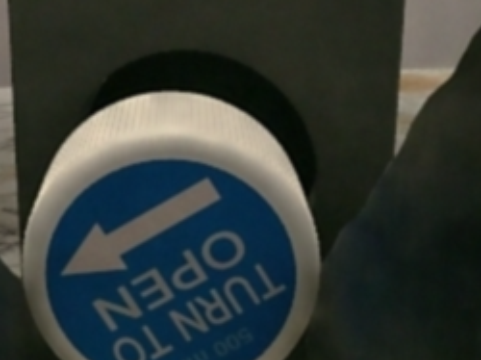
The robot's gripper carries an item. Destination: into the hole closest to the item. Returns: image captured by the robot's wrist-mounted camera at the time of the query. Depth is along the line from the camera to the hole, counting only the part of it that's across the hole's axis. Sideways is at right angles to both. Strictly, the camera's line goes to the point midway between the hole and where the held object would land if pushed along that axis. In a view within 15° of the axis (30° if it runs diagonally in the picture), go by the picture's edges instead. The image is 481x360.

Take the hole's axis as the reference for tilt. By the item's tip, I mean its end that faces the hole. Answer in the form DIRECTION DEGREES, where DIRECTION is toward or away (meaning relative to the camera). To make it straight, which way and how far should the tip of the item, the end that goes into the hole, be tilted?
toward 4.7
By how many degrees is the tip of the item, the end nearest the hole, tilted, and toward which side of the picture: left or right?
8.7° to the left
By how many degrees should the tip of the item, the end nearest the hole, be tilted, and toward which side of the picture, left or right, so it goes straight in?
8.7° to the right
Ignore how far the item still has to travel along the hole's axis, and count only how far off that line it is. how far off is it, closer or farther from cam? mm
farther, 2 mm
